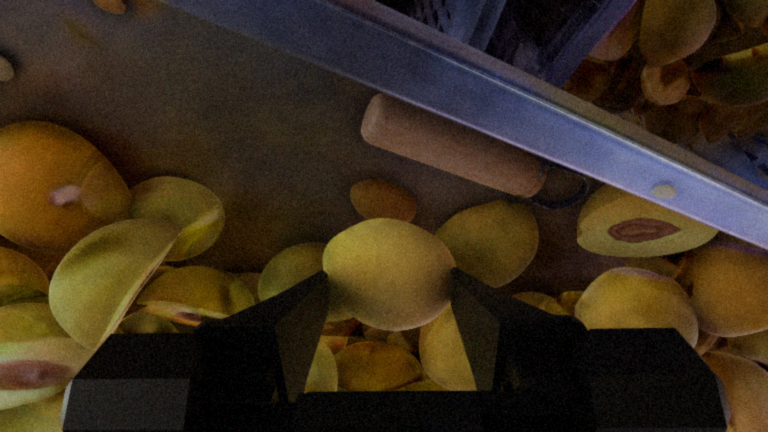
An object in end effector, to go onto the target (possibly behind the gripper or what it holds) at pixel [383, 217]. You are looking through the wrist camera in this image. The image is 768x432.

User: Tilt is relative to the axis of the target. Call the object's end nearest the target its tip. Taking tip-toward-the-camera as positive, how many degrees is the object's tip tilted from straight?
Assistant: -10.7 degrees
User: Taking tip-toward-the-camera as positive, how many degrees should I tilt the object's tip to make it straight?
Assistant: 10.7 degrees
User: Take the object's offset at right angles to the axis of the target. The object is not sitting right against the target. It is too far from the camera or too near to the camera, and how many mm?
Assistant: Too far from the camera, by 5.5 mm.
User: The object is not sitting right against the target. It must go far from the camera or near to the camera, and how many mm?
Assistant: Near to the camera, by 5.5 mm.
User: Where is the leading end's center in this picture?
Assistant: (390, 270)
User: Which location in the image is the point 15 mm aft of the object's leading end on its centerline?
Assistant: (391, 291)
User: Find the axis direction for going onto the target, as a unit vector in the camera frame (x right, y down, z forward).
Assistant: [-0.02, -0.71, 0.71]
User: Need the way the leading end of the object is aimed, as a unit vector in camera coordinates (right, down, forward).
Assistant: [-0.01, -0.57, 0.82]
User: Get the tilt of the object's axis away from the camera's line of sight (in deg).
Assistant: 41.7
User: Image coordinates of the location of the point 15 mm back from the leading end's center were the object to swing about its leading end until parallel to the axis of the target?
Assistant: (391, 295)
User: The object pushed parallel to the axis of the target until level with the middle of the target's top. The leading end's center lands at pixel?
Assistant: (388, 224)
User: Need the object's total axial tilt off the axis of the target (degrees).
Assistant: 10.7
